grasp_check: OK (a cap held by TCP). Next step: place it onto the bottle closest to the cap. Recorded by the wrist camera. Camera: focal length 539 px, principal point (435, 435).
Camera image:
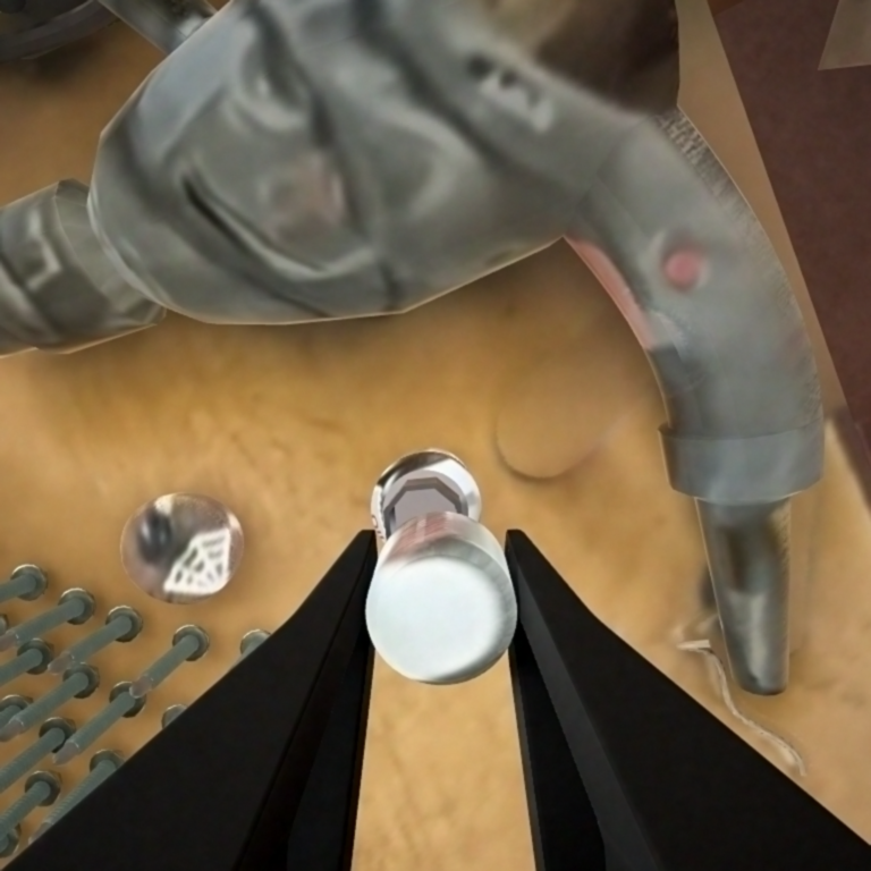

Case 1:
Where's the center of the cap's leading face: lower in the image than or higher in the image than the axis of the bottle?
lower

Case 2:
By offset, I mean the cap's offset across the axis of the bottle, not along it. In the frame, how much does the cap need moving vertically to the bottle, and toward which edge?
5.4 mm, toward the top edge

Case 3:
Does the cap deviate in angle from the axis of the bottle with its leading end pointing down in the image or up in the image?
up

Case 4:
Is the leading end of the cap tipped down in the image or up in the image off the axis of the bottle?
up

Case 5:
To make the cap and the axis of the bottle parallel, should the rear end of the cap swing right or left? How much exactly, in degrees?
1° right

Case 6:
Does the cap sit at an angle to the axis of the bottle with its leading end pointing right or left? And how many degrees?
1° right

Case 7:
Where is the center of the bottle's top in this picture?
(423, 523)

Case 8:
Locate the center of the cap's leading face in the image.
(441, 575)

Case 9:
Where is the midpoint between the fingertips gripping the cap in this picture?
(440, 551)

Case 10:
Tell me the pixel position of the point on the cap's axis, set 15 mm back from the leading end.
(441, 605)

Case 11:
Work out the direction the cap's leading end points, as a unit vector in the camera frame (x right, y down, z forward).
[0.02, -0.09, 1.00]

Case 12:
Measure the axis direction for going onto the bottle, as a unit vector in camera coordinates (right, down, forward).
[0.01, -0.02, 1.00]

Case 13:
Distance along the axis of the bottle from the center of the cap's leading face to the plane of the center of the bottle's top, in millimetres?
Hard to tell when looking along the axis: probably 26 to 41 mm. A side view would settle it.

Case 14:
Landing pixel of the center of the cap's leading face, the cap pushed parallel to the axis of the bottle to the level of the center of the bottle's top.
(441, 544)

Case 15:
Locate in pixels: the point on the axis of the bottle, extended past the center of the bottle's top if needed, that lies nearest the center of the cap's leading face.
(419, 549)
